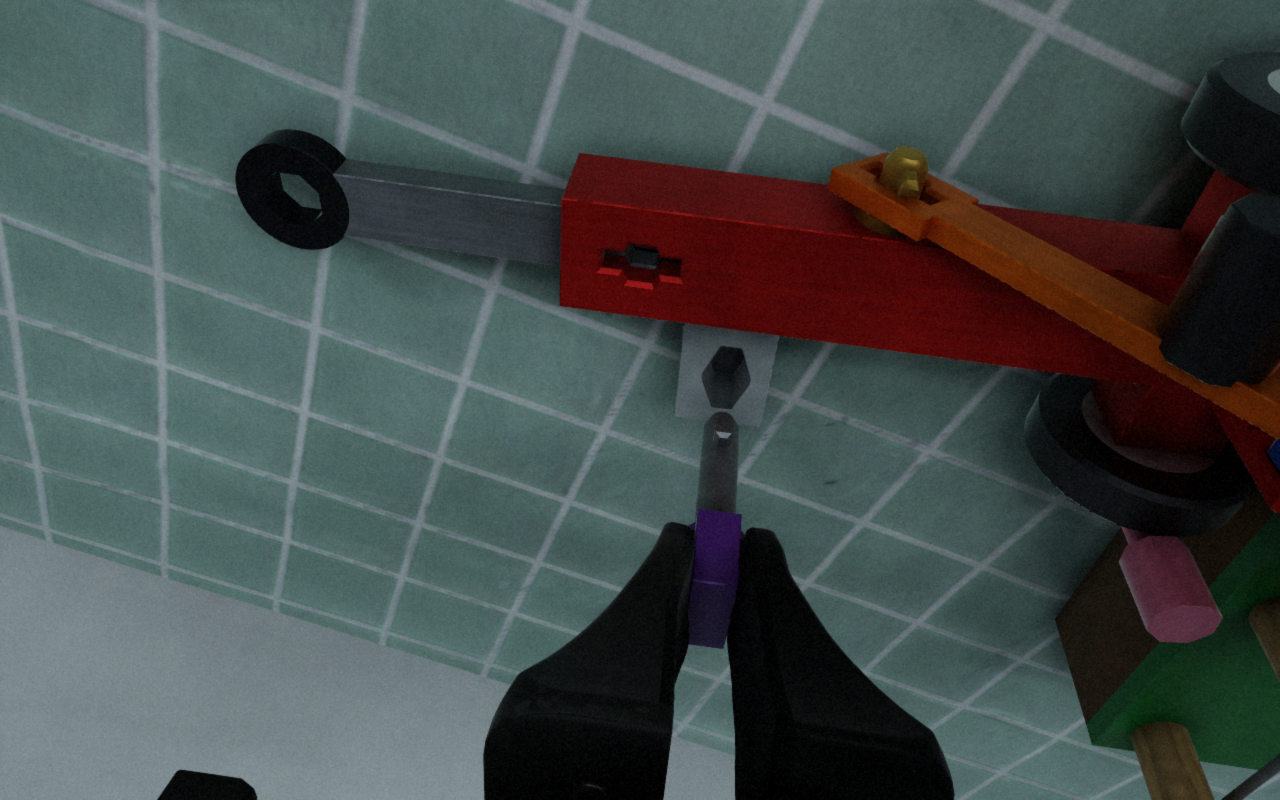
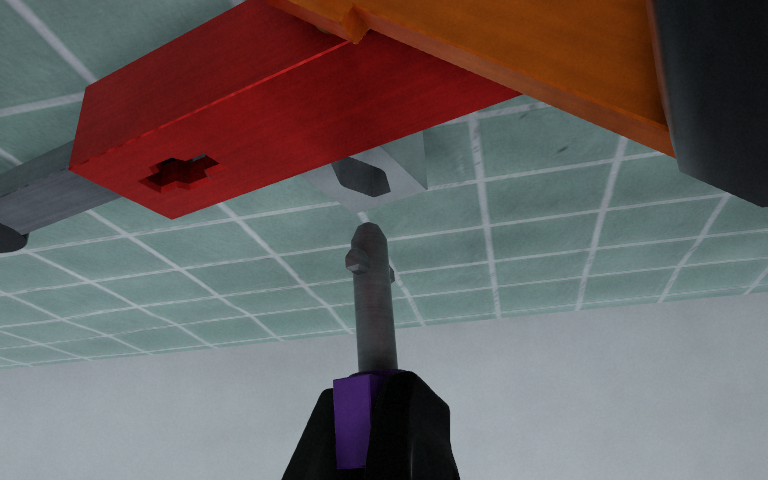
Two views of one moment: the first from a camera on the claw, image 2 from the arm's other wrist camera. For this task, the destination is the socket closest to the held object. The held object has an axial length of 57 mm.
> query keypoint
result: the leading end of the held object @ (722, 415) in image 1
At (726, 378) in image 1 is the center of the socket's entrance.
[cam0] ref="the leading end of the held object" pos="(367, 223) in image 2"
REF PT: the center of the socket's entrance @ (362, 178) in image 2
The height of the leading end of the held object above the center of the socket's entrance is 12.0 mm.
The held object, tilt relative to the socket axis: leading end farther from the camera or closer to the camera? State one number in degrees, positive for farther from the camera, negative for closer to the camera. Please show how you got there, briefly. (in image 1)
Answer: If it were straight, the held object would be seen about 42° from end-on
It's seen about 45° from end-on
Its back end leans 45 - 42 = 3° farther from the camera, so its leading end points closer to the camera
So: -3
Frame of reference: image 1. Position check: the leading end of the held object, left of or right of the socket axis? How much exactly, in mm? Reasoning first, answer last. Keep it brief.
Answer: Leading end at (722, 415), socket at (726, 378)
Gap along the axis ≈ 12.0 mm
Pushed straight in, it lands at (724, 384)
Its miss has a component of 1.3 px left
Scale that way ≈ 3.91 px/mm
Offset = 1.3 / 3.91 = 0.3 mm
So: 0.3 mm left
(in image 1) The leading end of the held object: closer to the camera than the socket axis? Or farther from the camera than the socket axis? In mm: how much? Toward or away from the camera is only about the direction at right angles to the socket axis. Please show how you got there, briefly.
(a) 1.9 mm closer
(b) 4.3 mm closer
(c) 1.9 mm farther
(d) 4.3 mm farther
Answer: Image 1: leading end at (722, 415), socket at (726, 378)
Image 2: leading end at (367, 223), socket at (362, 178)
Let g be the gap along the axis, d the offset away from image 1's camera, and s the offset to the right in image 1
s ≈ -0.3 mm
In image 1 it looks 9.2 mm out along the axis: 0.64 g + 0.77 d = 9.2
In image 2 it looks 11.2 mm out along the axis: 0.85 g + 0.43 d - 0.3 s = 11.2
Solving: g = 12.1 mm, d = 1.9 mm
So: c
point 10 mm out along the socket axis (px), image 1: (724, 404)
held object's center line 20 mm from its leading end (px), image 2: (373, 300)
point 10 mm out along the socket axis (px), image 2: (363, 212)
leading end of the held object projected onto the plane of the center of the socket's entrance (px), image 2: (366, 182)
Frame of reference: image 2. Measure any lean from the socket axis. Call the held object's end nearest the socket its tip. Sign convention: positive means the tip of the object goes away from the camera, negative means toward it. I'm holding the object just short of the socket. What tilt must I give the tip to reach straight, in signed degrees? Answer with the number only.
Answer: 3
